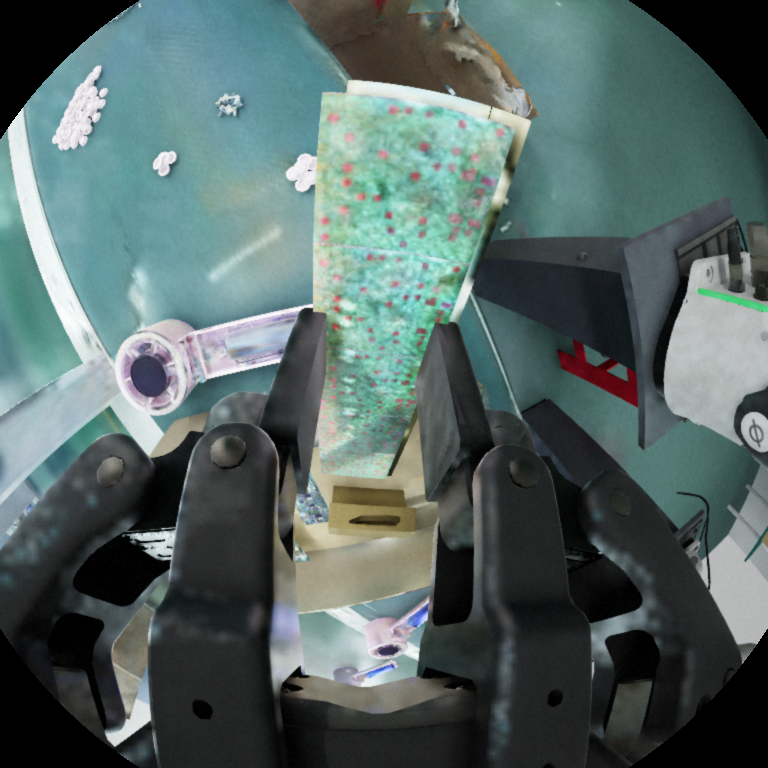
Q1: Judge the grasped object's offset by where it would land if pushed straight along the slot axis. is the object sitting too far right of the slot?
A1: no

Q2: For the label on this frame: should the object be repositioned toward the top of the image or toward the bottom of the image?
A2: Bottom
